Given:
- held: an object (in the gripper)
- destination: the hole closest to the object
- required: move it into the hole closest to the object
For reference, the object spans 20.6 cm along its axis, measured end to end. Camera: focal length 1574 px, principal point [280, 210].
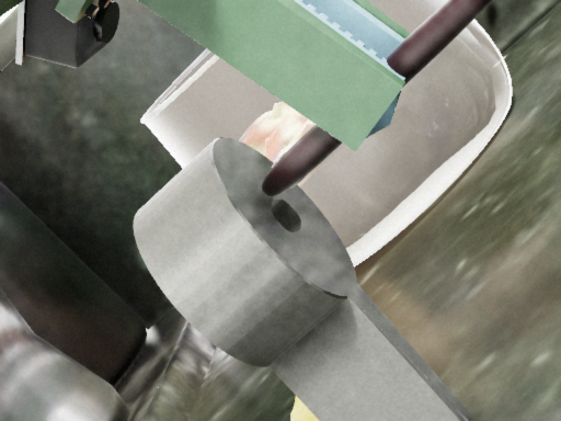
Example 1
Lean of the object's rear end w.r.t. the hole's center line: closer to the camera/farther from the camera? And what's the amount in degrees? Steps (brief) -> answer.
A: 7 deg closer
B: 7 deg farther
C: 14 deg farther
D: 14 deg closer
If it were straight, the object would be seen about 72° from end-on
It's seen about 58° from end-on
Its rear end leans 72 - 58 = 14° closer to the camera, so its leading end points farther from the camera
Answer: D
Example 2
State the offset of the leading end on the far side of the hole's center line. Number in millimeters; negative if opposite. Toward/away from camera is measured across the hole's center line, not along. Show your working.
Leading end at [268, 190], hole at [286, 215]
Gap along the axis ≈ 1.7 mm
Pushed straight in, it lands at [264, 193]
Its miss has a component of 1.9 px closer to the camera
Scale that way ≈ 1.05 px/mm
Offset = 1.9 / 1.05 = 1.8 mm
Answer: -1.8
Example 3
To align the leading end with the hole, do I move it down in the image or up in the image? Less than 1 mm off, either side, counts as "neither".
down
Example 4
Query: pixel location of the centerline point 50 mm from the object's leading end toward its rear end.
[383, 83]
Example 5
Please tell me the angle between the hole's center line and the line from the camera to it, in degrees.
72 deg
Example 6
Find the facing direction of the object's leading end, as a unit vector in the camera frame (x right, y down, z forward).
[-0.63, 0.57, 0.53]
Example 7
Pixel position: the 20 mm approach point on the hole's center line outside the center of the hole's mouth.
[336, 171]
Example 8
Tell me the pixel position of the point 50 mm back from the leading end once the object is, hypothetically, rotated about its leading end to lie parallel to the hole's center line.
[395, 75]
